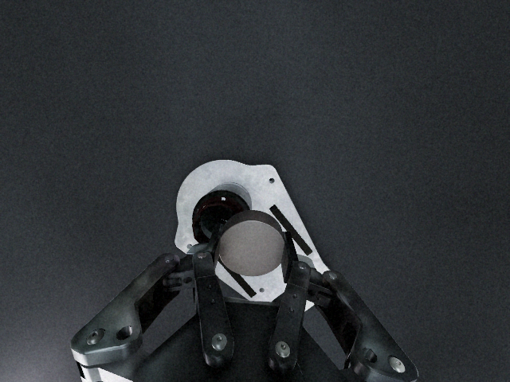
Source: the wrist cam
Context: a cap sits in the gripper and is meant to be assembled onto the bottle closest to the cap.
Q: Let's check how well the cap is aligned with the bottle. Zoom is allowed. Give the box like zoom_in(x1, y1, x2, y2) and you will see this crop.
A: zoom_in(130, 160, 340, 370)
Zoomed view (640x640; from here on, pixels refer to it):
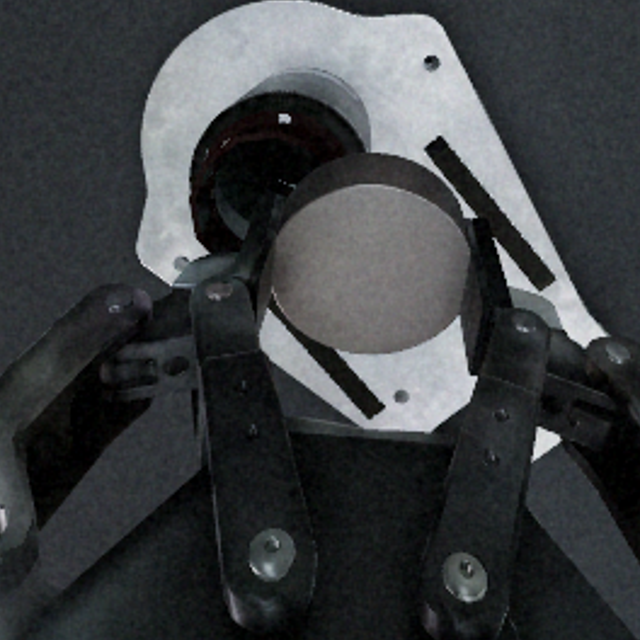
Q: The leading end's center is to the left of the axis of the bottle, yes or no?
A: No
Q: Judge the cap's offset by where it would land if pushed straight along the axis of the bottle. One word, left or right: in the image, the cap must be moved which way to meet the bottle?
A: left
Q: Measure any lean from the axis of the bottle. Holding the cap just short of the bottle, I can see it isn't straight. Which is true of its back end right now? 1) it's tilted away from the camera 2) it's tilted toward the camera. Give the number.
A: 1
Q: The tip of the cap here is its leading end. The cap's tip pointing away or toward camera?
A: toward
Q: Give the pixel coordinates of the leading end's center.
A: (372, 236)
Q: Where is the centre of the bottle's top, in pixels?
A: (268, 208)
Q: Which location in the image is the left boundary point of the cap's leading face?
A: (280, 218)
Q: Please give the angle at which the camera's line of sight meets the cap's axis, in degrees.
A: 34
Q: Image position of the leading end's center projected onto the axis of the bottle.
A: (263, 219)
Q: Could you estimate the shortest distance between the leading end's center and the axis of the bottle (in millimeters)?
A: 31.9
